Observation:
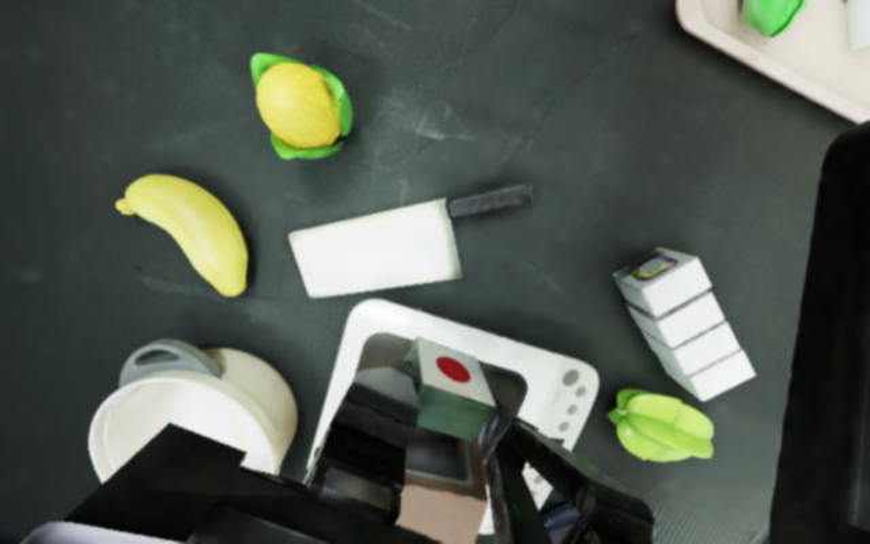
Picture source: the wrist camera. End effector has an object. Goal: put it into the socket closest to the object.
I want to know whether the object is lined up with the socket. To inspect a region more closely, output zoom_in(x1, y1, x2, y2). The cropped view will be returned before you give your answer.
zoom_in(340, 300, 560, 520)
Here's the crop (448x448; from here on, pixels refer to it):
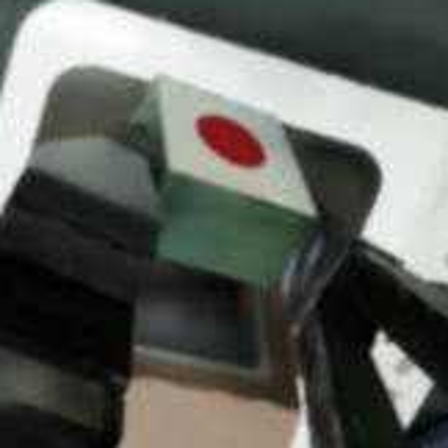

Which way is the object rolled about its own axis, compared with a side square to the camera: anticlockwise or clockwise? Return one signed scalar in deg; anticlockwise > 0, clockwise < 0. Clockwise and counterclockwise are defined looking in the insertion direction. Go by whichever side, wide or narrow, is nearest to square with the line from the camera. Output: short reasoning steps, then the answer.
Across its leading end, its midline runs from (120, 188) to (256, 231)
Square to the camera, that would run from (126, 167) to (256, 255)
So it's rolled about 27° anticlockwise
Answer: +27

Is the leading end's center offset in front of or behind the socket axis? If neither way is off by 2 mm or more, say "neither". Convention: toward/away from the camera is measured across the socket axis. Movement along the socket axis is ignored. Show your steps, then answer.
Leading end at (190, 210), socket at (185, 294)
Gap along the axis ≈ 30.6 mm
Pushed straight in, it lands at (161, 313)
Its miss has a component of 25.7 px toward the viewer
Scale that way ≈ 2.81 px/mm
Offset = 25.7 / 2.81 = 9.1 mm
Answer: In front

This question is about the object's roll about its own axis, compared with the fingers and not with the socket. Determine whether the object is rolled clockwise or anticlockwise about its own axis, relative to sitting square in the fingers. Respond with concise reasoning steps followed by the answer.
Across its leading end, its midline runs from (120, 188) to (256, 231)
Square in the fingers, that would run from (120, 180) to (258, 240)
So it's rolled about 9° anticlockwise
Answer: Anticlockwise

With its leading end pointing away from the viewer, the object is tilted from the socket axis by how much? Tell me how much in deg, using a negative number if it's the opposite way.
+1

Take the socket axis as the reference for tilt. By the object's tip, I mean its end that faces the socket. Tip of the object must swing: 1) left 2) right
2

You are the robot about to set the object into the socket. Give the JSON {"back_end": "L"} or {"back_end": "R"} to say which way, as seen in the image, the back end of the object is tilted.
{"back_end": "R"}

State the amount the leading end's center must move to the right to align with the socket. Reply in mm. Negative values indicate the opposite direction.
+4.5

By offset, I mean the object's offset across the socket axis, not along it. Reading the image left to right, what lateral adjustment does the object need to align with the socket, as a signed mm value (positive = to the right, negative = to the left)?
+4.5 mm

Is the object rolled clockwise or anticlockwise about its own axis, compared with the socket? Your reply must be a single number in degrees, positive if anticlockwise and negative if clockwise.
+9
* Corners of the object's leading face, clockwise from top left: (118, 138), (242, 180), (274, 294), (122, 249)
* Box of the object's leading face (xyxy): [118, 138, 274, 294]
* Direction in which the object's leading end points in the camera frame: [-0.44, 0.86, 0.26]
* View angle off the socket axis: 50°
